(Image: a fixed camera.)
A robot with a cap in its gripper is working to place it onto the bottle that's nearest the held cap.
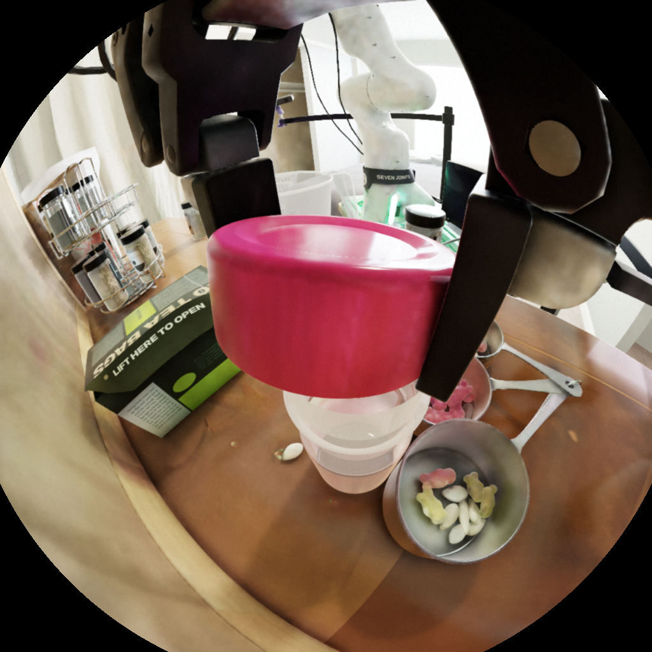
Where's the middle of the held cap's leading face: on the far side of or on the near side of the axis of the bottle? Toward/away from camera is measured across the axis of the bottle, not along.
Near side
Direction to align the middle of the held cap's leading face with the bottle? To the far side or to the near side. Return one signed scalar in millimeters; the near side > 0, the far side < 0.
-1.9
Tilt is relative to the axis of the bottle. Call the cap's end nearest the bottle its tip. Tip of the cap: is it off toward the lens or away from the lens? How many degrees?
Toward the lens, 13°
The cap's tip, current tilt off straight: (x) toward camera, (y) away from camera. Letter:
x
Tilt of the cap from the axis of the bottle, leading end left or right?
Left
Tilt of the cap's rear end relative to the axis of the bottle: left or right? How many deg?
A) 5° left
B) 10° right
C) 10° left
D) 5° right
B
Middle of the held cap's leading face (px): (328, 314)
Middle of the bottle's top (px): (357, 375)
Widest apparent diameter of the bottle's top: 146 px
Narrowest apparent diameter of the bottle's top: 123 px
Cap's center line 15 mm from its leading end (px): (335, 252)
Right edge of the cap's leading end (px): (432, 323)
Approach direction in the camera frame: [0.09, 0.70, 0.70]
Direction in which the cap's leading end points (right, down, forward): [-0.08, 0.84, 0.53]
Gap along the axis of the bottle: 29.5 mm
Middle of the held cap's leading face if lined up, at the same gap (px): (357, 307)
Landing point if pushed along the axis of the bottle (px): (336, 381)
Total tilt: 16°
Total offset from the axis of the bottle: 7.1 mm
